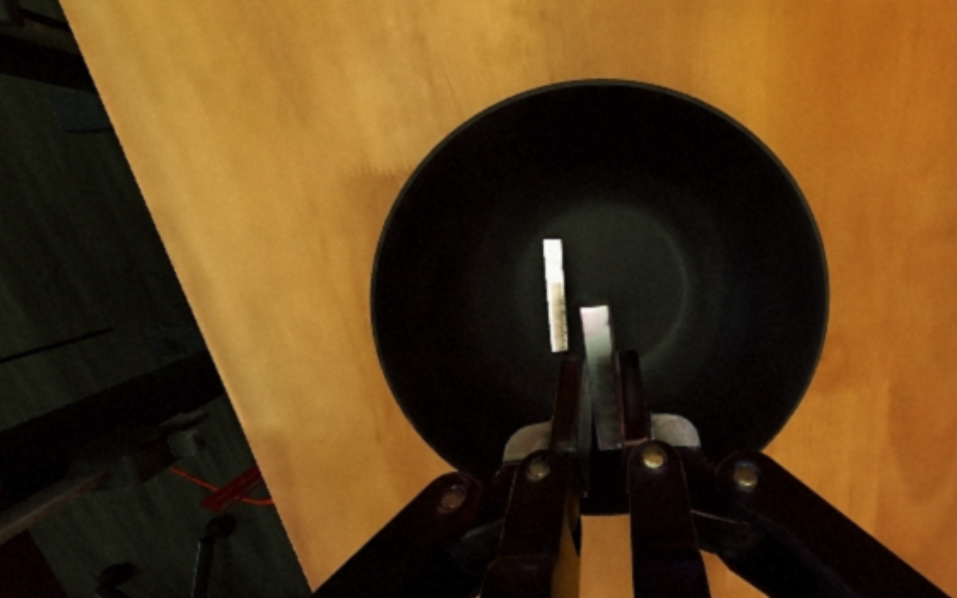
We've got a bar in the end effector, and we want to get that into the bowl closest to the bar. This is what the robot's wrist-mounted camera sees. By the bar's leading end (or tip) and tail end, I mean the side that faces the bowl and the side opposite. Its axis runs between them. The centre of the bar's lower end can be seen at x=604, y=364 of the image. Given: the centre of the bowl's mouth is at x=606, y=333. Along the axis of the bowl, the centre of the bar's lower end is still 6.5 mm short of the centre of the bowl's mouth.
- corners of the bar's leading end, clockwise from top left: x=582, y=292, x=609, y=289, x=623, y=426, x=600, y=428
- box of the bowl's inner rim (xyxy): [376, 84, 824, 512]
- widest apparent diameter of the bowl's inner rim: 449 px
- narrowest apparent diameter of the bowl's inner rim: 424 px
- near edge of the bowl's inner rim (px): x=576, y=84
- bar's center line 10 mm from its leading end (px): x=604, y=379
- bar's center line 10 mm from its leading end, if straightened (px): x=605, y=376
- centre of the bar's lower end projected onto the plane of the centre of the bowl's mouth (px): x=603, y=357
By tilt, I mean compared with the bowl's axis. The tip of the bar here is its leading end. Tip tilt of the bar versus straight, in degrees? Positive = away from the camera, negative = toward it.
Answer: -5°
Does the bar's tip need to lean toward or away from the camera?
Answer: It needs to lean away from the camera.
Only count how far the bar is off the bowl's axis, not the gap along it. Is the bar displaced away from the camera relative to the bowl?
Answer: Yes
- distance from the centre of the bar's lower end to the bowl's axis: 10 mm
